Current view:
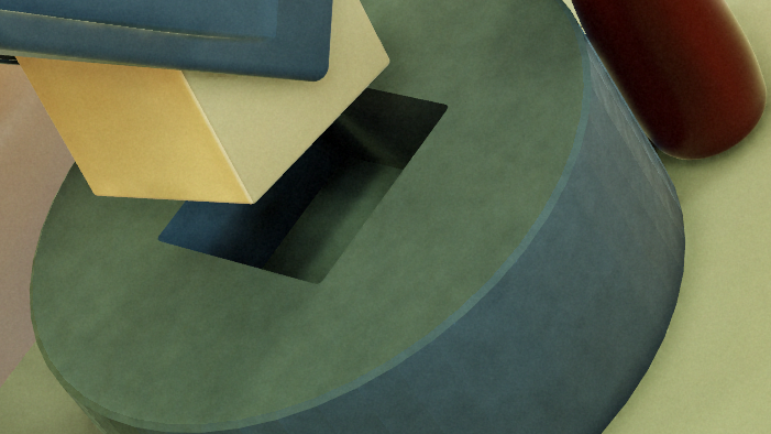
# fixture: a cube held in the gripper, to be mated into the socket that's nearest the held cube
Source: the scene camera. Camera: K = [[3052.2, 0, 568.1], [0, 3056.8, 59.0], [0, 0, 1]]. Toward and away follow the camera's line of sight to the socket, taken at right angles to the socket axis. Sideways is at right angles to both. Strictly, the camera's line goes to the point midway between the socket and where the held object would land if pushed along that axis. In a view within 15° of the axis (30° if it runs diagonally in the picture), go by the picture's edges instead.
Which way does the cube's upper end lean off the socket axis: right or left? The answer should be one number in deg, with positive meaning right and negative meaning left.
+7
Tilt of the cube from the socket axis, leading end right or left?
left
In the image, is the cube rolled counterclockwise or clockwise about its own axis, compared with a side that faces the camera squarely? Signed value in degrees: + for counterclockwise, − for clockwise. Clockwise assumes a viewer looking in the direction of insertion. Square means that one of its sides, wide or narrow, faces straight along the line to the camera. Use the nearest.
+36
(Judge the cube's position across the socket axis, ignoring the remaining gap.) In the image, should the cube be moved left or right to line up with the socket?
Right
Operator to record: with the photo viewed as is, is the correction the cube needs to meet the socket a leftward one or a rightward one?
Rightward
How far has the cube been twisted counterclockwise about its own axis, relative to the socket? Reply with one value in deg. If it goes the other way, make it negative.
+5
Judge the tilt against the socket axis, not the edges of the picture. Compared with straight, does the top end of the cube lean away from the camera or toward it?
away
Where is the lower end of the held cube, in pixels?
[243, 129]
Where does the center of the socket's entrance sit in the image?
[301, 173]
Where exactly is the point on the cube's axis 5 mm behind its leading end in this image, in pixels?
[225, 98]
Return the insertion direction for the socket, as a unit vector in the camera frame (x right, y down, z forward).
[0.41, 0.67, 0.62]
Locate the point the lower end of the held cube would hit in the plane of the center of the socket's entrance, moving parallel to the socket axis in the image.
[284, 187]
